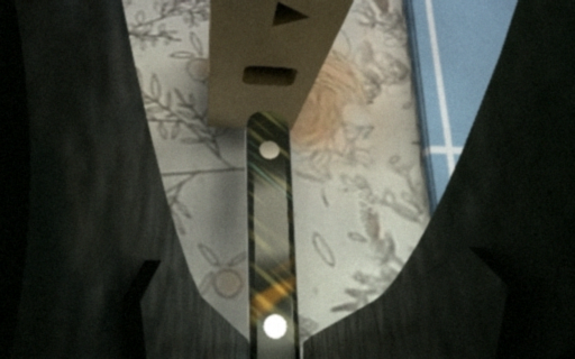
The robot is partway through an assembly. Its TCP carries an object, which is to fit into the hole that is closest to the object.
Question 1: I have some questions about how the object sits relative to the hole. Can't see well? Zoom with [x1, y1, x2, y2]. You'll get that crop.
[90, 0, 360, 270]
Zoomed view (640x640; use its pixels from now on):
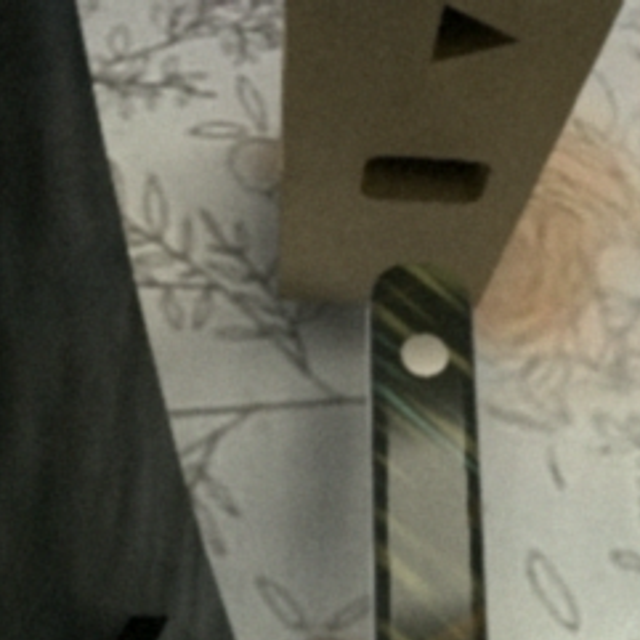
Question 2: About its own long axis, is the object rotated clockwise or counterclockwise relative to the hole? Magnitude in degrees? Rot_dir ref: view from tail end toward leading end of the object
Counterclockwise, 1°
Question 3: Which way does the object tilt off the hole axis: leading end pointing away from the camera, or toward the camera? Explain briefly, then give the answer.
If it were straight, the object would be seen about 67° from end-on
It's seen about 59° from end-on
Its tail end leans 67 - 59 = 8° toward the camera, so its leading end points away from the camera
Answer: Away
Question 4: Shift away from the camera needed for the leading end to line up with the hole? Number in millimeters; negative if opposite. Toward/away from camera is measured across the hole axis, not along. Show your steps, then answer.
Leading end at (417, 275), hole at (425, 180)
Gap along the axis ≈ 9.1 mm
Pushed straight in, it lands at (416, 208)
Its miss has a component of 27.6 px away from the camera
Scale that way ≈ 3.83 px/mm
Offset = 27.6 / 3.83 = 7.2 mm
Answer: -7.2
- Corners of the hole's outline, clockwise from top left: (366, 154), (495, 161), (478, 204), (358, 198)
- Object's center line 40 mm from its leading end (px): (427, 594)
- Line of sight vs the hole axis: 62°
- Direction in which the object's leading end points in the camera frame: [-0.05, -0.92, 0.40]
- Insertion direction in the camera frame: [-0.03, -0.96, 0.27]
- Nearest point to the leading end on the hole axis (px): (426, 251)
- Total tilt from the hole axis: 8°
